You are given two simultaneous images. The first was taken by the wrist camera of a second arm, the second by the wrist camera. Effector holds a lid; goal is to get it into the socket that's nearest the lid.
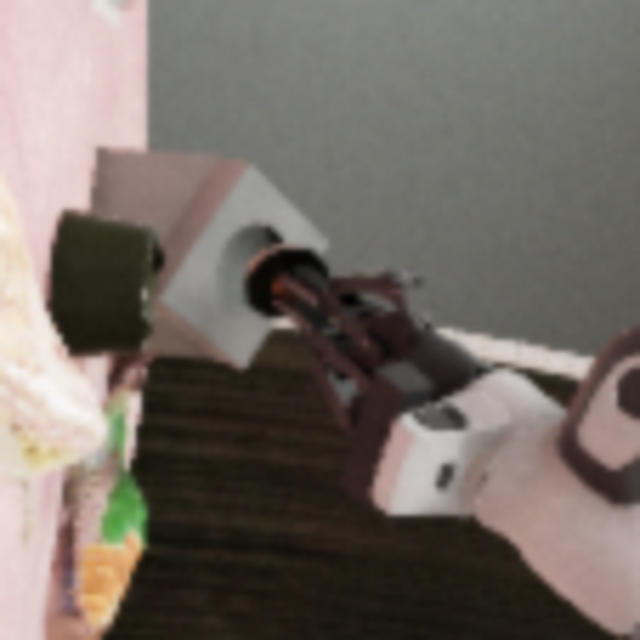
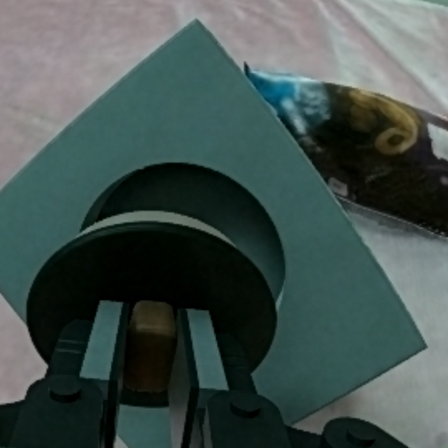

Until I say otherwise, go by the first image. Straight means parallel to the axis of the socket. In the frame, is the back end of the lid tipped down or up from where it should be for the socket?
down
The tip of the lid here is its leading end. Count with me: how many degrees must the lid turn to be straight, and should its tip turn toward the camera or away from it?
14 degrees, toward the camera.
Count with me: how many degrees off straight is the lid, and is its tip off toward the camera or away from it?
14 degrees, away from the camera.
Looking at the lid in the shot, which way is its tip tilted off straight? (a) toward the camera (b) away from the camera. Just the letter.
b
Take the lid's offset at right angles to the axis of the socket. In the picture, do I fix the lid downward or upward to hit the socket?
Fix it downward in the picture.
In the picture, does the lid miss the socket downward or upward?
It misses upward in the picture.
